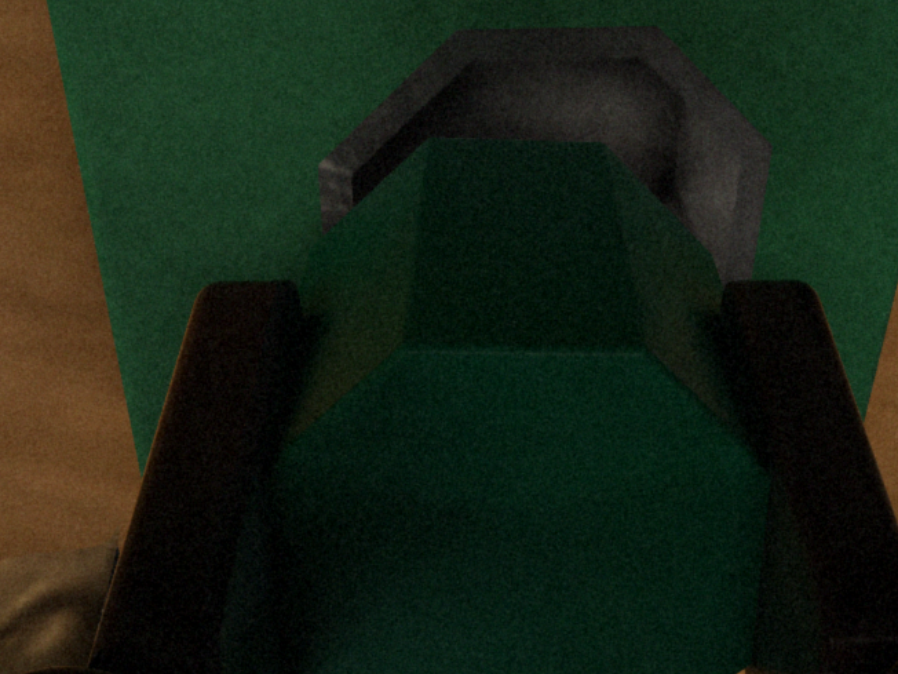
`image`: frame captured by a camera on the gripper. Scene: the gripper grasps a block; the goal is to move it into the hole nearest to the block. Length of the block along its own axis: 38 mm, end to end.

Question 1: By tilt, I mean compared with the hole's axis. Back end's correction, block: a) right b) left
a
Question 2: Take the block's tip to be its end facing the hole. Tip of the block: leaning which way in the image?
Right
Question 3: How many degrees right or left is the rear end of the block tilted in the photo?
5° left.
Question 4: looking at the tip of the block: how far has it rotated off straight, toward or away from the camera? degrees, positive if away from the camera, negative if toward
+9°
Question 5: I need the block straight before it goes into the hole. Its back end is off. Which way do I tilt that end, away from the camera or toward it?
Away from the camera.
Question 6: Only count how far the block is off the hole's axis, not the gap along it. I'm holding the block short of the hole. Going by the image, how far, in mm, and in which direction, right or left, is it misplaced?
5.7 mm, left
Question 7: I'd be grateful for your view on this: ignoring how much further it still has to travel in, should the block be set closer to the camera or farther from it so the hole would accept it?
closer
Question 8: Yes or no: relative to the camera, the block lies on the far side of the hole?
Yes
